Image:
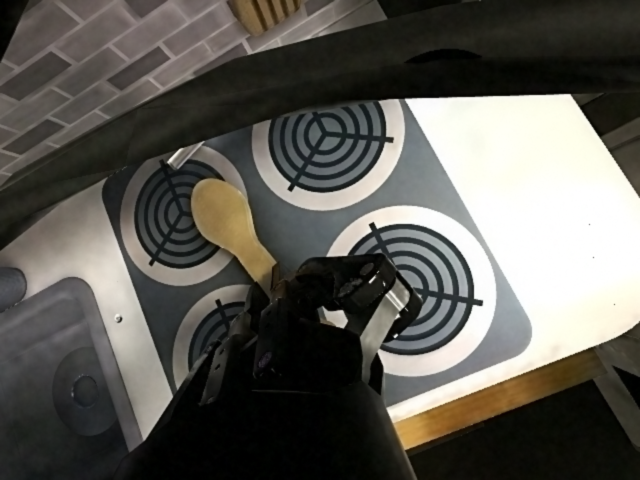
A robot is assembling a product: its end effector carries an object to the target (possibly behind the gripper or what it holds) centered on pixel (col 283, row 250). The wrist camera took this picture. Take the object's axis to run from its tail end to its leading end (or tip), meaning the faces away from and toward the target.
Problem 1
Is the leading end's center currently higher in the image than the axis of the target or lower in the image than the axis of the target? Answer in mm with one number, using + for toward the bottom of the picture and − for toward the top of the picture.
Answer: 12.7
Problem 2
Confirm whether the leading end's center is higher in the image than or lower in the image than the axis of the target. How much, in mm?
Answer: 12.7 mm lower
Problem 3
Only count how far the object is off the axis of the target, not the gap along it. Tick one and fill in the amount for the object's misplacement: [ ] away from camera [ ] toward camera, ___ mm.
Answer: Away from camera, 12.7 mm
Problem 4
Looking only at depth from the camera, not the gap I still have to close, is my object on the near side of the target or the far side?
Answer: It's on the far side.
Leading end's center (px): x=261, y=268
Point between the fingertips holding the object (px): x=275, y=282
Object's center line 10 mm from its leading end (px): x=255, y=268
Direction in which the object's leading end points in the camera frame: [0.18, 0.06, 0.98]
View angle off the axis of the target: 18 degrees
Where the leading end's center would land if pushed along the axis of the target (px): x=267, y=267
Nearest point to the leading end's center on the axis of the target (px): x=278, y=250
